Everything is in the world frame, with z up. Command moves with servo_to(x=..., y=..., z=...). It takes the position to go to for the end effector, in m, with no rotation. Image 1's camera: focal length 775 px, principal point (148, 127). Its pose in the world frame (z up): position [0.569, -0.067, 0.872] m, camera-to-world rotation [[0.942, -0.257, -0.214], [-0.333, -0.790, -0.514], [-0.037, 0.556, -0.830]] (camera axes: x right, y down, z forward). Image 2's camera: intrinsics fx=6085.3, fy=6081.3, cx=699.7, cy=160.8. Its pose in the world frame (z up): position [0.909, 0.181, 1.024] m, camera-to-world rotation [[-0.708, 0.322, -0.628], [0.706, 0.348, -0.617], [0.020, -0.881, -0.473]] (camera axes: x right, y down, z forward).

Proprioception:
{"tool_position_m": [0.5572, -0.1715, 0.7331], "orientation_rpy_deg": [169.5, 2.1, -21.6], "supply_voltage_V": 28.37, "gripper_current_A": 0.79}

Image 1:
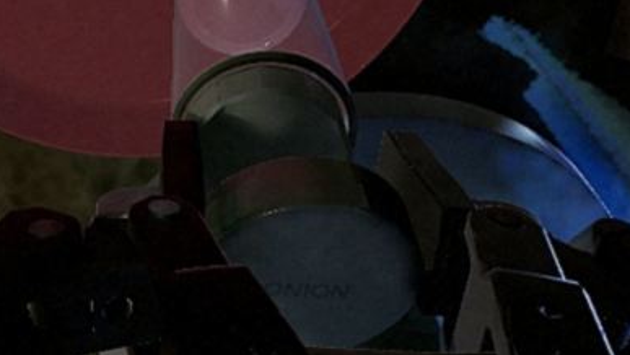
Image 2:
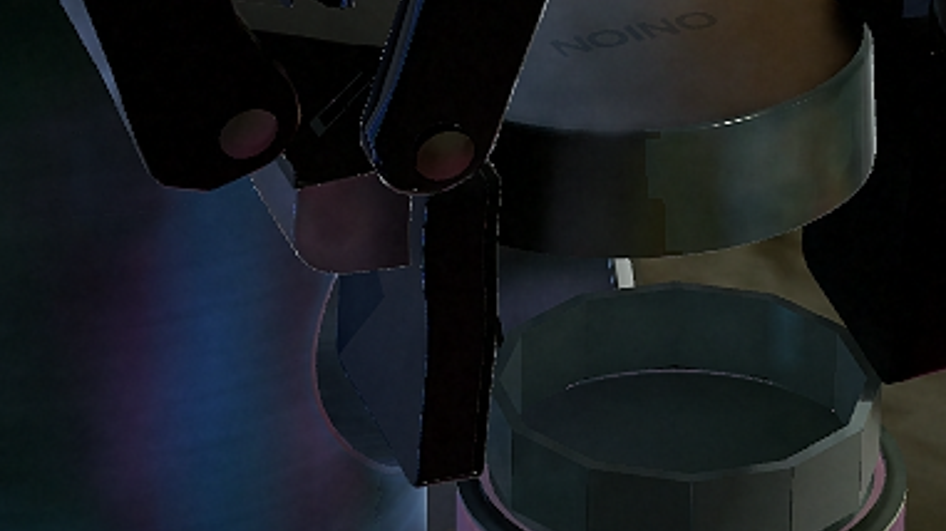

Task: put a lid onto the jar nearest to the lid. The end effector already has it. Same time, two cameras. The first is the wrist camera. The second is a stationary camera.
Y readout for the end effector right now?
-0.1715 m

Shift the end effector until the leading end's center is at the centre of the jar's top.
servo_to(x=0.5543, y=-0.1683, z=0.7100)

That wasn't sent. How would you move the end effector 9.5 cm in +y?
servo_to(x=0.5572, y=-0.0765, z=0.7331)

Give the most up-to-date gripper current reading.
0.79 A
